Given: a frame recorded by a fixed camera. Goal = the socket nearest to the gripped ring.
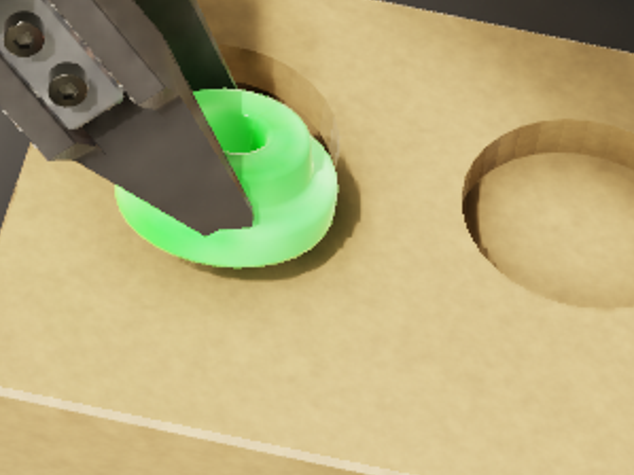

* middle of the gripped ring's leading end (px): (224, 202)
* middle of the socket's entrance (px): (216, 133)
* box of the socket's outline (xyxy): [91, 44, 339, 228]
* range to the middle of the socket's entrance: 49.8 cm
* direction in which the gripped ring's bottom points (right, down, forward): [-0.14, 0.83, 0.54]
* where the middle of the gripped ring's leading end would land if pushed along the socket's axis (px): (220, 225)
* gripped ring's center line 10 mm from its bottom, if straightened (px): (230, 157)

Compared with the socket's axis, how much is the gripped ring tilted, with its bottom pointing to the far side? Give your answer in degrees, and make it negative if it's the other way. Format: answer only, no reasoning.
-12

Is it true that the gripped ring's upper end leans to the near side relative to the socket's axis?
no

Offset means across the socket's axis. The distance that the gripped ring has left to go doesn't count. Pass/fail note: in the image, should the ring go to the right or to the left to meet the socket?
To the left

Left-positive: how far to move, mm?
2.5 mm

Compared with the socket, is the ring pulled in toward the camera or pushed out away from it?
Pulled in

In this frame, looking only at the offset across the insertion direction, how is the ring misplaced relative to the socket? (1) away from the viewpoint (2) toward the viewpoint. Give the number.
2
